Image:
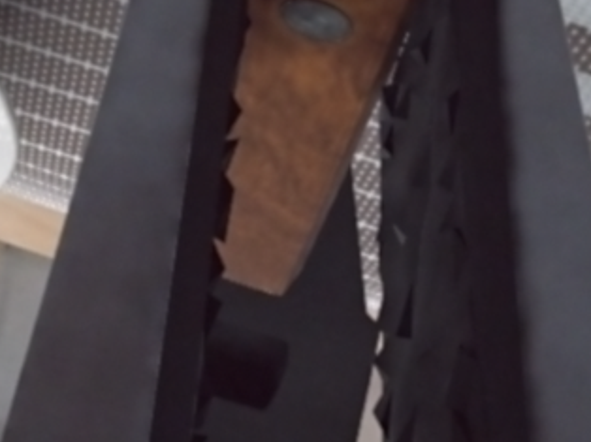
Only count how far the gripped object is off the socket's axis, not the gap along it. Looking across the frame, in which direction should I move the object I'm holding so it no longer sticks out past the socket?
To the right.
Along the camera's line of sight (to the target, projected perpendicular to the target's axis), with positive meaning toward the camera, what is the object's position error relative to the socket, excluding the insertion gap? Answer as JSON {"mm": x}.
{"mm": -0.8}
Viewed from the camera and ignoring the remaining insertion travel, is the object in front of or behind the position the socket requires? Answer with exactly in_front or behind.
behind
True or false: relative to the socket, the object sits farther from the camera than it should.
True
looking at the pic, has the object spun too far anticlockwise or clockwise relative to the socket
clockwise
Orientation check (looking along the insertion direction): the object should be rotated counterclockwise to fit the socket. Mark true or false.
True
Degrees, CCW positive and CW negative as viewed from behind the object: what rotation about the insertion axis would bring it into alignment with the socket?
3.3°
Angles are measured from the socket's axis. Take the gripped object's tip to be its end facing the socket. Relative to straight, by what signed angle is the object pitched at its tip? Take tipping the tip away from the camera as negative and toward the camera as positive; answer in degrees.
-3.4°
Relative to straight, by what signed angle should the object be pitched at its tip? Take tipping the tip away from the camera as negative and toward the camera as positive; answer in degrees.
+3.4°
